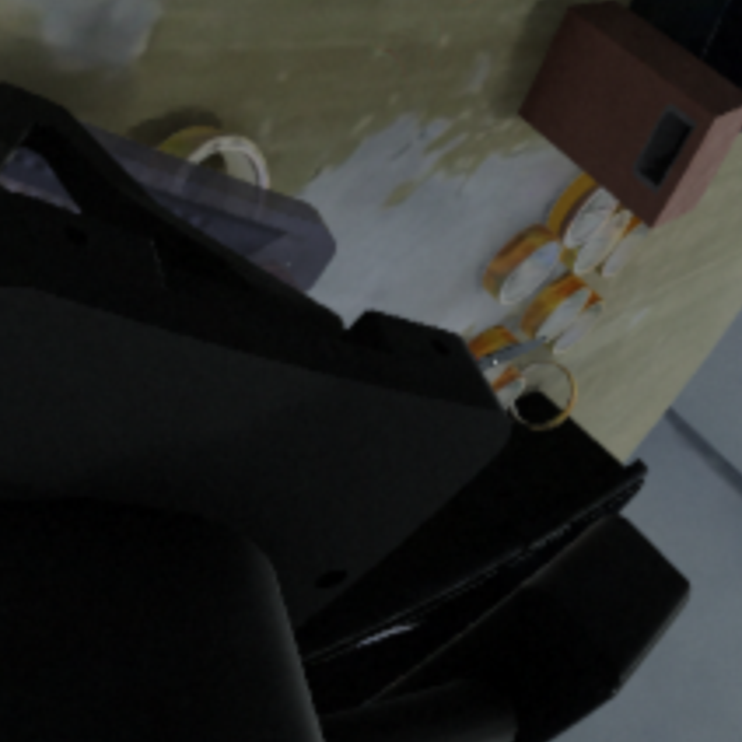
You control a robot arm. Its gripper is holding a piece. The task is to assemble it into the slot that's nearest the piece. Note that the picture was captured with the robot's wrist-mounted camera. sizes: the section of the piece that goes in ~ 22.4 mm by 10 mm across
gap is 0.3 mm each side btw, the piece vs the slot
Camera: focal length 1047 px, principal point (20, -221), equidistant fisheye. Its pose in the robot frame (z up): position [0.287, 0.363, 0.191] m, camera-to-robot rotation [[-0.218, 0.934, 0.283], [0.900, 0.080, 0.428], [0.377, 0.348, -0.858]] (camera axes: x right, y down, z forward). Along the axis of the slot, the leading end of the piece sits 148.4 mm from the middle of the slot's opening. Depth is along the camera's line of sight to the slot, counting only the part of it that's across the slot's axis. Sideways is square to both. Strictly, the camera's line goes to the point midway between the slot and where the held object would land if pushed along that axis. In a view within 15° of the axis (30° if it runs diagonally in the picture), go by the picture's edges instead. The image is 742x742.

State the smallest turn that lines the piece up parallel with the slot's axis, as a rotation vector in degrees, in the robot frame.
[-18, 0, 17]
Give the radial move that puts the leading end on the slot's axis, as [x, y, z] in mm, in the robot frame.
[0.1, 0.0, -0.2]
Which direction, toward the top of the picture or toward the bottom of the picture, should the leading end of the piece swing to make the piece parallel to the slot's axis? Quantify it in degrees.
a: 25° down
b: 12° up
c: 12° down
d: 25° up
d
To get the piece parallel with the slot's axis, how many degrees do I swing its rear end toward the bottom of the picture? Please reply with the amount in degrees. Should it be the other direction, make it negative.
+25
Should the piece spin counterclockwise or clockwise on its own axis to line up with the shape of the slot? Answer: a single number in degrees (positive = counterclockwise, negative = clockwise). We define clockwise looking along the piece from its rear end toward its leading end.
-3
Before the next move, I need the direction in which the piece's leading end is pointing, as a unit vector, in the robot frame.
[0.27, 0.91, 0.31]
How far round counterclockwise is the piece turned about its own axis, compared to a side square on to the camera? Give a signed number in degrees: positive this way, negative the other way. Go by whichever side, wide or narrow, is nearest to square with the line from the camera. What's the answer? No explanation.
-30
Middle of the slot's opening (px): (662, 148)
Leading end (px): (314, 261)
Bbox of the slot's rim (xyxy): [634, 108, 691, 187]
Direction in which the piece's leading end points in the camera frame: [0.88, 0.43, 0.20]
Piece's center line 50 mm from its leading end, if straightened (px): (115, 306)
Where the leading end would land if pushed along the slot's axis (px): (663, 148)
